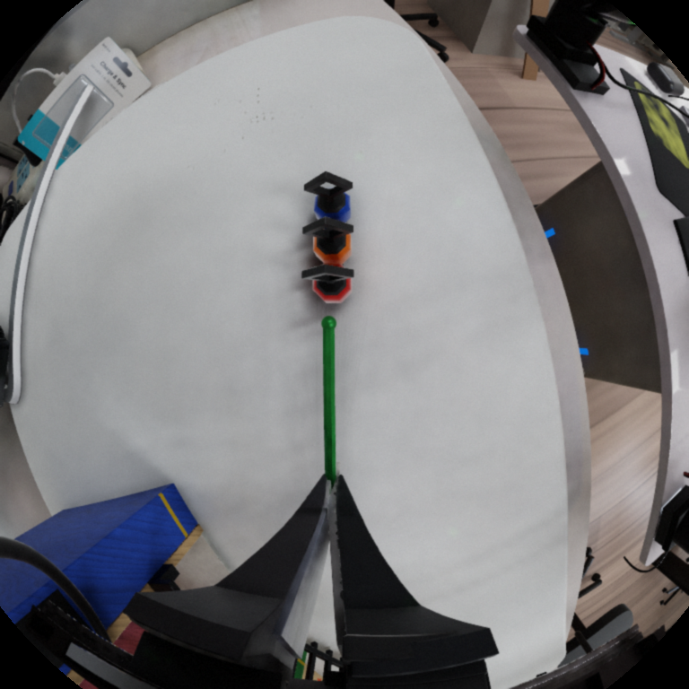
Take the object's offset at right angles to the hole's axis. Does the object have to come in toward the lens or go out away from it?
out

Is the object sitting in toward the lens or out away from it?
in

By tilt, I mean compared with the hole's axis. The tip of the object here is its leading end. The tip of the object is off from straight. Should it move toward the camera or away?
toward

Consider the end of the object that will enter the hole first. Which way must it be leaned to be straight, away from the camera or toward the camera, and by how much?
Toward the camera, 3°
